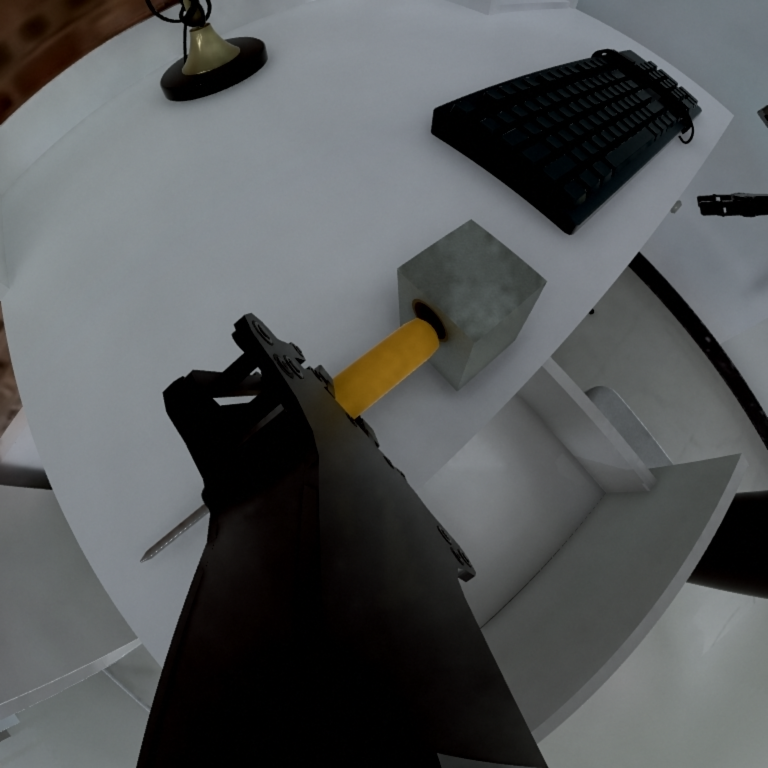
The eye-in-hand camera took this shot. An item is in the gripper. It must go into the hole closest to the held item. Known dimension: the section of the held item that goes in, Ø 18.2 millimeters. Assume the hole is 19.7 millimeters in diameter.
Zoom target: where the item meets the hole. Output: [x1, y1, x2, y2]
[270, 240, 470, 440]
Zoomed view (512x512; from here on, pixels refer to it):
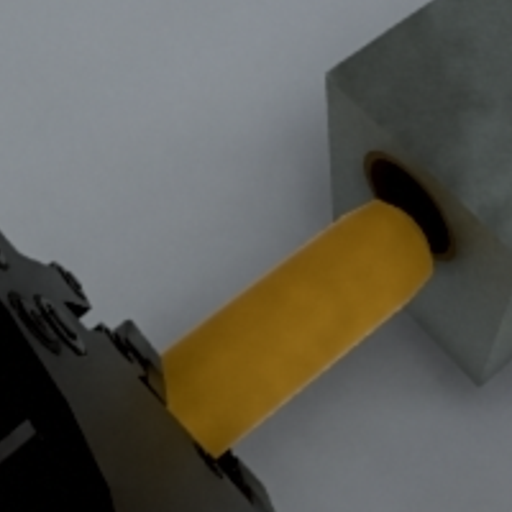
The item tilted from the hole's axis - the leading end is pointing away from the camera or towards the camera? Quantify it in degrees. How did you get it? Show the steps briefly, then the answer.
If it were straight, the item would be seen about 70° from end-on
It's seen about 70° from end-on
Its tail end leans 70 - 70 = 0°
=> 0°
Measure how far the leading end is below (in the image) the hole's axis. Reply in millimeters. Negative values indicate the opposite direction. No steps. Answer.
3.4
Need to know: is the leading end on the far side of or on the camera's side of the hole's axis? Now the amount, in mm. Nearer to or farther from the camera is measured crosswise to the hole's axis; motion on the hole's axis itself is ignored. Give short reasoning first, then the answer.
Leading end at x=410, y=231, hole at x=408, y=207
Gap along the axis ≈ 2.5 mm
Pushed straight in, it lands at x=420, y=223
Its miss has a component of 0.7 px away from the camera
Scale that way ≈ 2.12 px/mm
Offset = 0.7 / 2.12 = 0.3 mm
=> Far side, 0.3 mm
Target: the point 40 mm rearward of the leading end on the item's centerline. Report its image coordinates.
x=224, y=377
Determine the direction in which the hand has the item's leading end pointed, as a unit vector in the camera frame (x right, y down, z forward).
[0.77, -0.61, 0.16]
